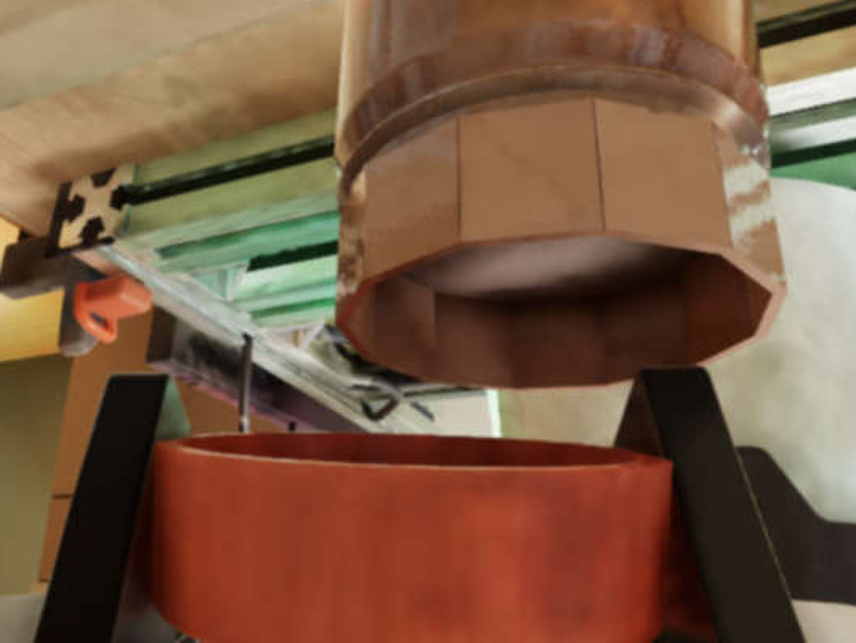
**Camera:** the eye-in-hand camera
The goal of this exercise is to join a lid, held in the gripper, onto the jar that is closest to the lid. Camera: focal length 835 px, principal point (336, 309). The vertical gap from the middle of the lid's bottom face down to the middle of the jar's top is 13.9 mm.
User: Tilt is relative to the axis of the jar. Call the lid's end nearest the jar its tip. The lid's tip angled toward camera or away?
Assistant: toward

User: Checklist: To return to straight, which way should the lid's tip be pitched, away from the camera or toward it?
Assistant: The tip should be pitched 17° away from the camera.

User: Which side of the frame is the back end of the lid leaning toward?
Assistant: Left

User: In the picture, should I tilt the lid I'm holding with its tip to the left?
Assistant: Yes

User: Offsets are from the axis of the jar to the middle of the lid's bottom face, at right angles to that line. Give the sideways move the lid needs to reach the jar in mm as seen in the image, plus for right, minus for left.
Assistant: +17 mm

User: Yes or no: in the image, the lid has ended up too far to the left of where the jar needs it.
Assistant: Yes

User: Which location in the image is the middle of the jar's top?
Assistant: (547, 329)

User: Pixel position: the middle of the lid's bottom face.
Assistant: (406, 444)

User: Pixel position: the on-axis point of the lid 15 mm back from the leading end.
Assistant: (404, 578)

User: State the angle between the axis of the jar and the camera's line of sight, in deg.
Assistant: 69 degrees

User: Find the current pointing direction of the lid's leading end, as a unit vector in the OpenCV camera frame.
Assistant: [0.02, -1.00, 0.09]

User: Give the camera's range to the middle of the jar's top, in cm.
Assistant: 10.2 cm

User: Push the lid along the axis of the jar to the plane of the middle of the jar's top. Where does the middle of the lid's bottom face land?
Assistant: (407, 331)
